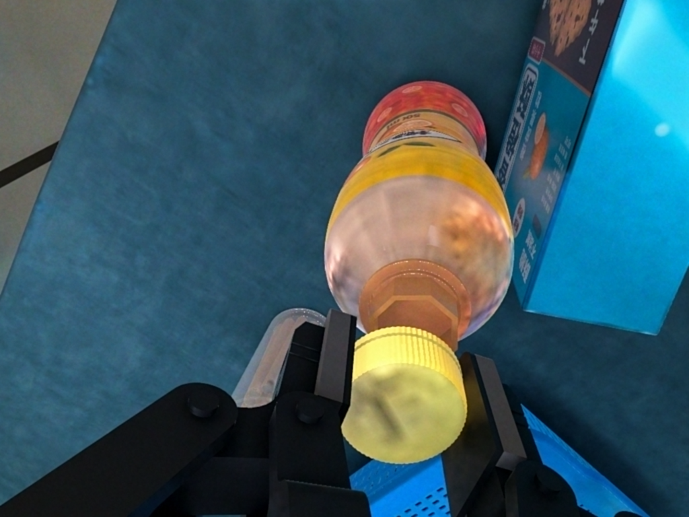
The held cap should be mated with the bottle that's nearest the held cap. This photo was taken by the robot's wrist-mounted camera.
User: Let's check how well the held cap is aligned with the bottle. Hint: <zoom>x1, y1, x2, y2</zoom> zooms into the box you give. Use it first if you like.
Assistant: <zoom>290, 220, 530, 460</zoom>
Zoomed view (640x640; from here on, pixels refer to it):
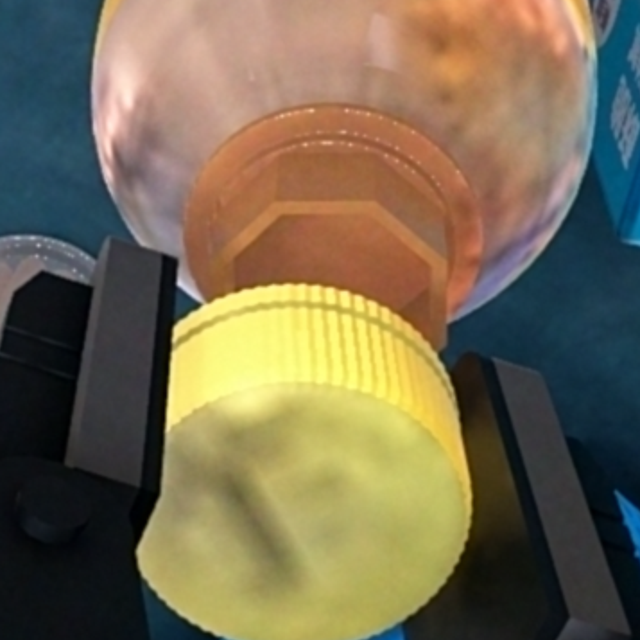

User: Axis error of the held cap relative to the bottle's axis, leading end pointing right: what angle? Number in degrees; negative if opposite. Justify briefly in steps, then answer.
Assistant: Leading end at (290, 424)
10 mm back along its center line: (295, 494)
If it were straight, that would be at (286, 496)
The difference has a component of 9.9 px right
At about 11.63 px/mm, that's 9.9 / 11.63 = 0.9 mm
Its tail end leans asin(0.9 / 10) = 5° that way, so its leading end points left
Answer: -5

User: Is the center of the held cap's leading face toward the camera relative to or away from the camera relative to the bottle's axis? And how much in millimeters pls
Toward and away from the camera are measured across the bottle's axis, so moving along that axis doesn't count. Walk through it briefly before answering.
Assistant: Leading end at (290, 424), bottle at (328, 304)
Gap along the axis ≈ 15.1 mm
Pushed straight on, it lands at (295, 332)
Its miss has a component of 29.3 px away from the camera
Scale that way ≈ 8.41 px/mm
Offset = 29.3 / 8.41 = 3.5 mm
Answer: 3.5 mm away

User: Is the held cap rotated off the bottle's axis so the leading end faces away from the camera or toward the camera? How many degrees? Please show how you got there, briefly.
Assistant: If it were straight, the held cap would be seen about 37° from end-on
It's seen about 36° from end-on
Its tail end leans 37 - 36 = 1° toward the camera, so its leading end points away from the camera
Answer: 1° away

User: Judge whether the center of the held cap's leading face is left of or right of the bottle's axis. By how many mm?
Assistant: 3.1 mm left

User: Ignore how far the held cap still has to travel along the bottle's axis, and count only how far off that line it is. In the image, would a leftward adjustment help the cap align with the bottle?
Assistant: No

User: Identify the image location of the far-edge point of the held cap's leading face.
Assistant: (285, 555)

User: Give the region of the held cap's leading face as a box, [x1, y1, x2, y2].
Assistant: [126, 283, 456, 554]

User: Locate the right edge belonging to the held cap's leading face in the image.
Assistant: (456, 427)

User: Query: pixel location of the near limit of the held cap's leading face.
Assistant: (295, 282)

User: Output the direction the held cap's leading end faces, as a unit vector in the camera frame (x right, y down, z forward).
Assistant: [0.03, -0.41, 0.91]

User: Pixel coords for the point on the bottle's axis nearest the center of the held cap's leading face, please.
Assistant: (325, 396)
